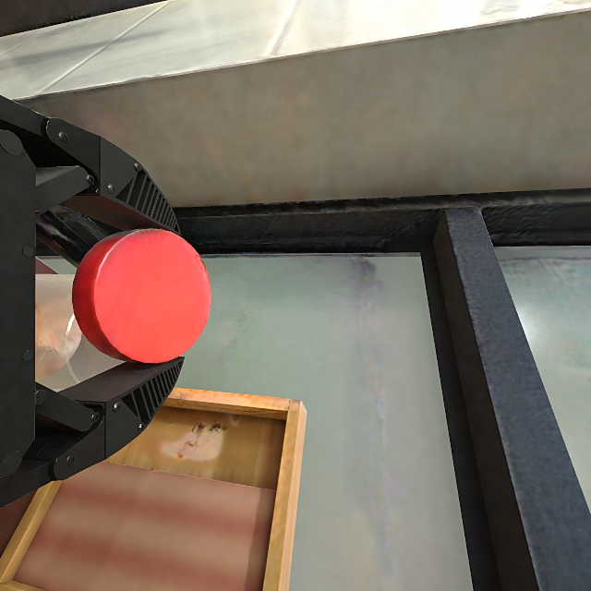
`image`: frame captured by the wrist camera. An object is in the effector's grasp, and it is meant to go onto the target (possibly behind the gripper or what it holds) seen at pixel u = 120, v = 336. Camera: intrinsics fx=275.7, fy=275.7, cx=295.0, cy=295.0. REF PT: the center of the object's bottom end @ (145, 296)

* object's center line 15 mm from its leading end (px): (164, 295)
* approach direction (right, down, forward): [-0.98, -0.02, 0.20]
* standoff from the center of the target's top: 16.9 mm
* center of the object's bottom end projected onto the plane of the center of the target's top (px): (120, 295)

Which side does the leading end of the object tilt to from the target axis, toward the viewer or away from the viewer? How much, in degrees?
away, 14°

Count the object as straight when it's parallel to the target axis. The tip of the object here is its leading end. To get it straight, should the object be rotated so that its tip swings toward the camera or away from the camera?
Toward the camera

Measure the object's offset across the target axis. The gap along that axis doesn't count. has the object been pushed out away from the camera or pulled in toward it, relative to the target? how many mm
pulled in toward the camera, 3.5 mm

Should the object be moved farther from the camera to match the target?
Yes
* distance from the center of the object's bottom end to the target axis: 23.8 mm
